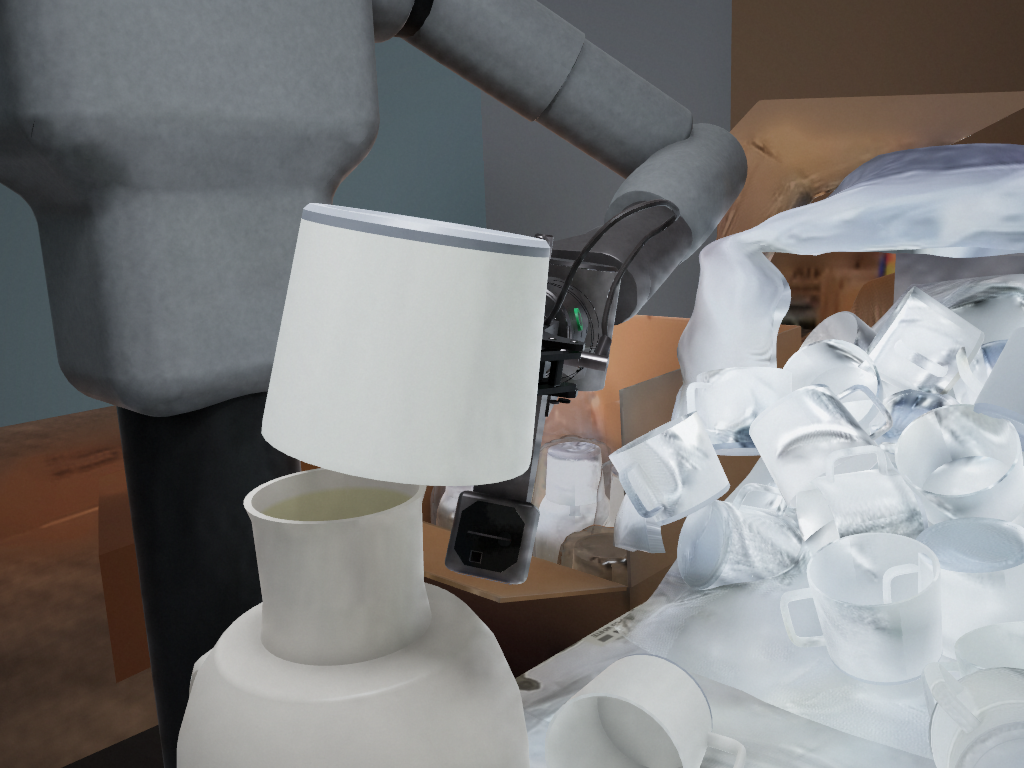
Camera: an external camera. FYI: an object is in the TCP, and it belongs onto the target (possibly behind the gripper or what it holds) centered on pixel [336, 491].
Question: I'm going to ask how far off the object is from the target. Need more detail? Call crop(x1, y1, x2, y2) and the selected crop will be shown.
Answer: crop(50, 140, 650, 740)
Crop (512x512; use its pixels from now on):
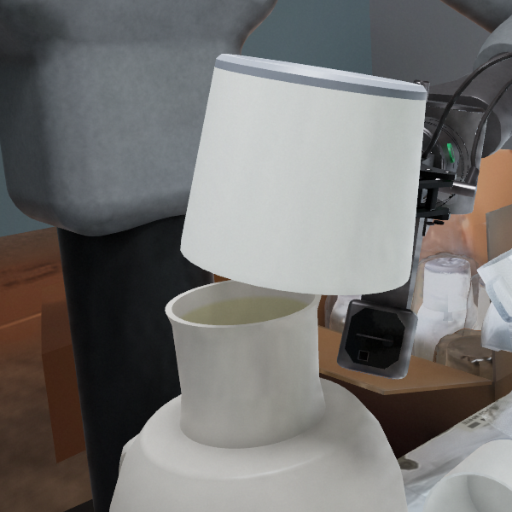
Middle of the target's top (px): (244,300)
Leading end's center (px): (297,257)
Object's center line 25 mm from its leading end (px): (305,197)
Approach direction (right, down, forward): [0.04, 0.98, 0.21]
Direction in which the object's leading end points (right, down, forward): [-0.16, 0.97, 0.18]
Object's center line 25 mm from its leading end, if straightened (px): (293,196)
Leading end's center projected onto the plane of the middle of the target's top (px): (300,298)
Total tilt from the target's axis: 11°
